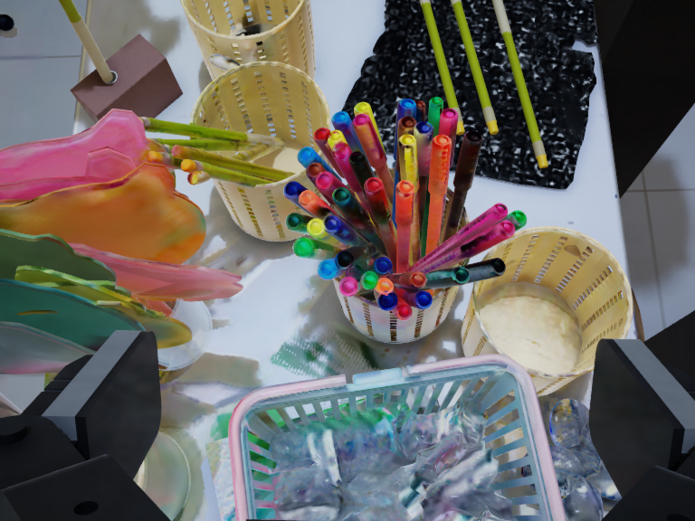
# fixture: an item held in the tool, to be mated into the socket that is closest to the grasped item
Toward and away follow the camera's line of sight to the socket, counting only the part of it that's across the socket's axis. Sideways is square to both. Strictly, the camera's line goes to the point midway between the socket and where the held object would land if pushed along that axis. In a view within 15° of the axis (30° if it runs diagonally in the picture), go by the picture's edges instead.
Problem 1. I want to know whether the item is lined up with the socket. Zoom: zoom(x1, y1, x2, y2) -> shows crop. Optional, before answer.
zoom(50, 20, 150, 120)
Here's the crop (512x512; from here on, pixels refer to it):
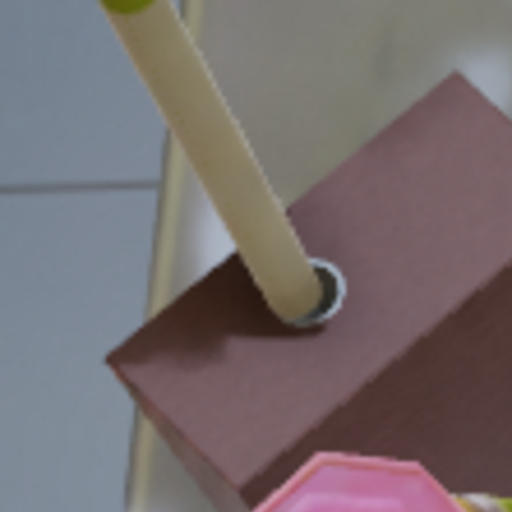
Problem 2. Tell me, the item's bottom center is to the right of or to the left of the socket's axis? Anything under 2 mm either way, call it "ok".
ok
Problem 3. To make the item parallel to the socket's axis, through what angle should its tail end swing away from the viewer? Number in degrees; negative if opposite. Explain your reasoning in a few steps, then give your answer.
Bottom at [298, 301]
50 mm back along its center line: [165, 58]
If it were straight, that would be at [158, 82]
The difference has a component of 18.5 px away from the viewer
At about 6.75 px/mm, that's 18.5 / 6.75 = 2.7 mm
Its tail end leans asin(2.7 / 50) = 3° that way, so its bottom points toward the viewer
Answer: -3
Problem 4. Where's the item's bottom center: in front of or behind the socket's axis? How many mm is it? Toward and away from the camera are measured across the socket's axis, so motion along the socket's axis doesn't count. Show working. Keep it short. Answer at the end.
Bottom at [298, 301], socket at [306, 292]
Gap along the axis ≈ 3.1 mm
Pushed straight in, it lands at [306, 313]
Its miss has a component of 18.1 px toward the viewer
Scale that way ≈ 6.25 px/mm
Offset = 18.1 / 6.25 = 2.9 mm
Answer: In front, 2.9 mm
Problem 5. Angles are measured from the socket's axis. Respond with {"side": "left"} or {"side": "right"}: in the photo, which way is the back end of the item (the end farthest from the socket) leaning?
{"side": "right"}
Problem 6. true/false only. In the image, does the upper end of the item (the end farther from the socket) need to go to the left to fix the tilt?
true
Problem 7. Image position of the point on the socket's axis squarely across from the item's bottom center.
[299, 280]
